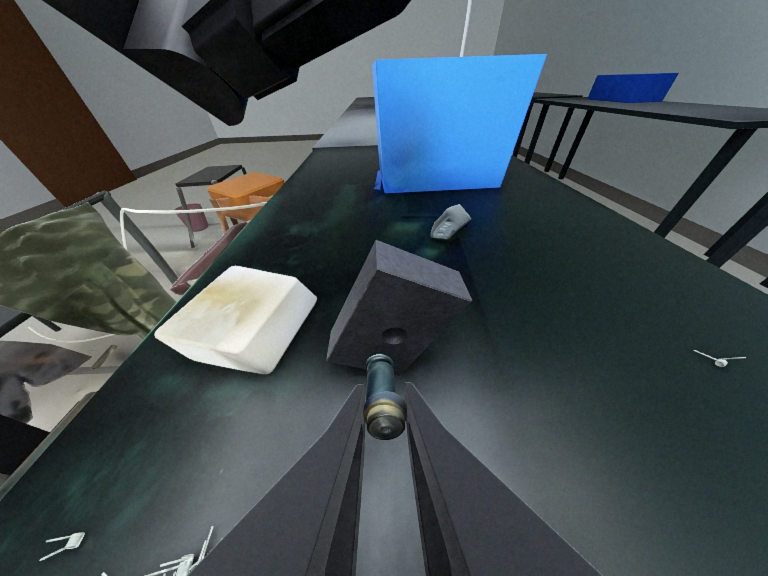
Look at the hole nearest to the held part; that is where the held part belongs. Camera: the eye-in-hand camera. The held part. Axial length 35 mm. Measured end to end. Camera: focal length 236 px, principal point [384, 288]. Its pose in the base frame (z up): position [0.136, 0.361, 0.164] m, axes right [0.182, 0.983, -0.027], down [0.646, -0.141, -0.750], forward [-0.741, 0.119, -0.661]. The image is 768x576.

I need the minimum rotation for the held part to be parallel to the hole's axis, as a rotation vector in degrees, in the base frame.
[2, 16, 0]
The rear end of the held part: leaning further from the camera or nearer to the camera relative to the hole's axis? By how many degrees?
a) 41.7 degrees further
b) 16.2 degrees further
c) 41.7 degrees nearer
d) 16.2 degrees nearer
d
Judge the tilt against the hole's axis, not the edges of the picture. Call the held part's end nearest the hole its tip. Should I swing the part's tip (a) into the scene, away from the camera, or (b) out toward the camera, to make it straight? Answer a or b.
b
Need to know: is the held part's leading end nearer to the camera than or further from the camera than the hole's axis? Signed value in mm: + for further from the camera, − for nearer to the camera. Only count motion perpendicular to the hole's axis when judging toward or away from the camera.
-6.6
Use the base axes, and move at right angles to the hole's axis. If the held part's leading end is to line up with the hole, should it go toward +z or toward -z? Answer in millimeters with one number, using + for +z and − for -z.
-6.4
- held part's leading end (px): [379, 364]
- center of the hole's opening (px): [394, 336]
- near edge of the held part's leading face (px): [378, 353]
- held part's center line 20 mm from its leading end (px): [380, 397]
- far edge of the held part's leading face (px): [380, 375]
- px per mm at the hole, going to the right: 1.7
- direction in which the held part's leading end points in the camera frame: [-0.04, -0.42, 0.91]
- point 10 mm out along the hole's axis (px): [395, 350]
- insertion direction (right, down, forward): [-0.04, -0.66, 0.75]
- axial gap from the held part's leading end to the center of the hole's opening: 22.2 mm
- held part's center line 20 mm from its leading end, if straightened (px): [380, 404]
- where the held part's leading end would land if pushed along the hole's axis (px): [378, 330]
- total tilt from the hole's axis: 16.2 degrees
